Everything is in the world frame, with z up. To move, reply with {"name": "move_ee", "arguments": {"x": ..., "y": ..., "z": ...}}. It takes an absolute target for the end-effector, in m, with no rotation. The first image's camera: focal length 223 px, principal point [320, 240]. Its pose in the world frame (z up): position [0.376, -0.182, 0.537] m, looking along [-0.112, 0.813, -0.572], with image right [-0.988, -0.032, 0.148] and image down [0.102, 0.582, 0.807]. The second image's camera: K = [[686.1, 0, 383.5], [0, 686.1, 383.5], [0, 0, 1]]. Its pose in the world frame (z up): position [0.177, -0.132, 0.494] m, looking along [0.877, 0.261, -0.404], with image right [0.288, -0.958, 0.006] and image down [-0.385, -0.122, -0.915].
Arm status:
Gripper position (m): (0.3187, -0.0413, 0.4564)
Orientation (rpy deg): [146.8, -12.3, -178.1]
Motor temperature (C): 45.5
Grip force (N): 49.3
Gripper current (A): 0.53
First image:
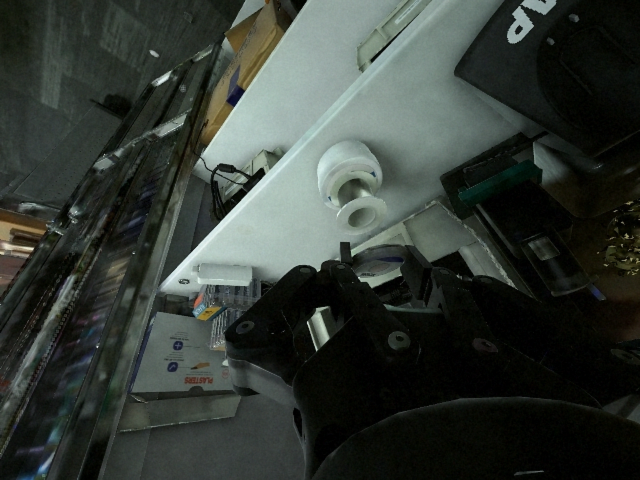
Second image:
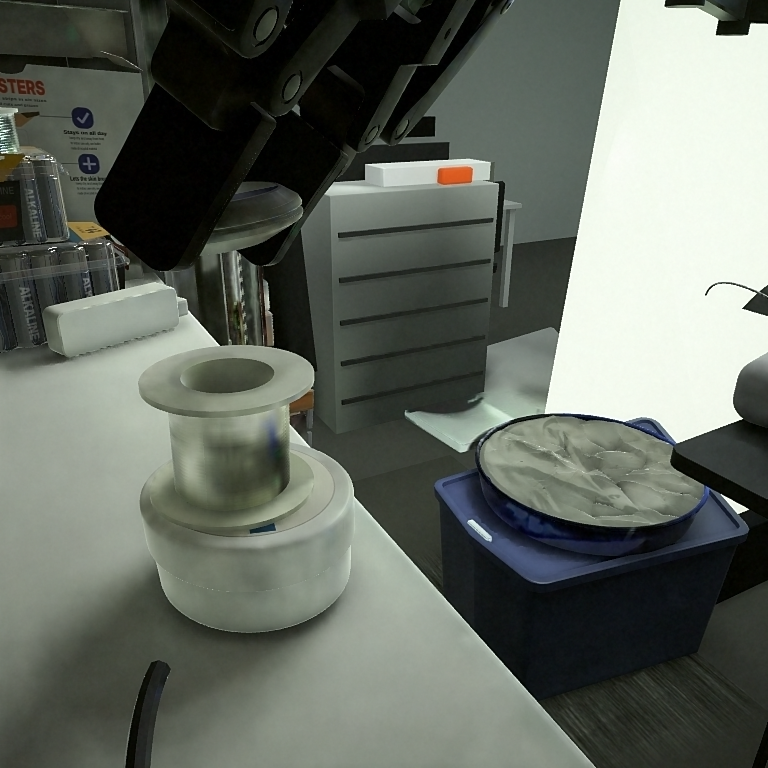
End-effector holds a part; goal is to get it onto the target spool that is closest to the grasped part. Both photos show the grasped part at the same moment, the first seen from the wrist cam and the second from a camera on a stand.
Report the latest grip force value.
49.3 N
